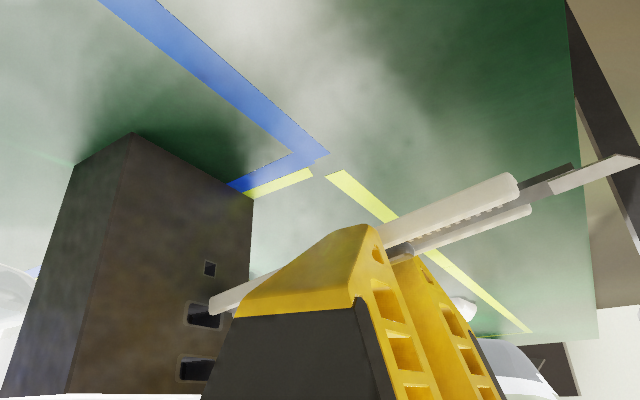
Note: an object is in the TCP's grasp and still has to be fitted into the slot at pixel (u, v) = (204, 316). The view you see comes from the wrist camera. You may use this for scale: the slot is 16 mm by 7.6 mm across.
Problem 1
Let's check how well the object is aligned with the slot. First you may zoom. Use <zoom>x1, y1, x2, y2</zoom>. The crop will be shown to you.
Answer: <zoom>170, 280, 280, 390</zoom>
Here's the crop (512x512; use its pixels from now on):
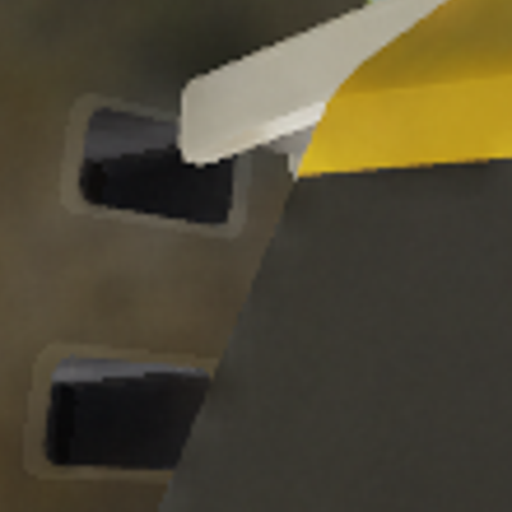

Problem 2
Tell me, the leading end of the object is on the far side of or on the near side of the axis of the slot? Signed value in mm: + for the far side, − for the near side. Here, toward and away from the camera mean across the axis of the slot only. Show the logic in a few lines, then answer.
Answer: Leading end at [246, 137], slot at [161, 168]
Gap along the axis ≈ 2.1 mm
Pushed straight in, it lands at [229, 140]
Its miss has a component of 71.2 px to the far side
Scale that way ≈ 9.12 px/mm
Offset = 71.2 / 9.12 = 7.8 mm
Answer: 7.8

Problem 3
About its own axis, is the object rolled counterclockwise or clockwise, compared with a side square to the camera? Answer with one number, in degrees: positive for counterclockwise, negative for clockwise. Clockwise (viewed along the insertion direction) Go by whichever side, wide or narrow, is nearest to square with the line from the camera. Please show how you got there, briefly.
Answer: Across its leading end, its midline runs from [244, 178] to [248, 97]
Square to the camera, that would run from [259, 176] to [233, 98]
So it's rolled about 26° clockwise
Answer: -26

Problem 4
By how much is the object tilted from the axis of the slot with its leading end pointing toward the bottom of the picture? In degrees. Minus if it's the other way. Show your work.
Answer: Leading end at [246, 137]
10 mm back along its center line: [324, 106]
If it were straight, that would be at [332, 120]
The difference has a component of 15.0 px toward the top of the picture
At about 12.33 px/mm, that's 15.0 / 12.33 = 1.2 mm
Its rear end leans asin(1.2 / 10) = 7° that way, so its leading end points toward the bottom of the picture
Answer: 7

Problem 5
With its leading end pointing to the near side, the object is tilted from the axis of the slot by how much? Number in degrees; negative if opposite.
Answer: -3
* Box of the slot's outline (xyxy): [76, 104, 237, 228]
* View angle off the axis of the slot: 42°
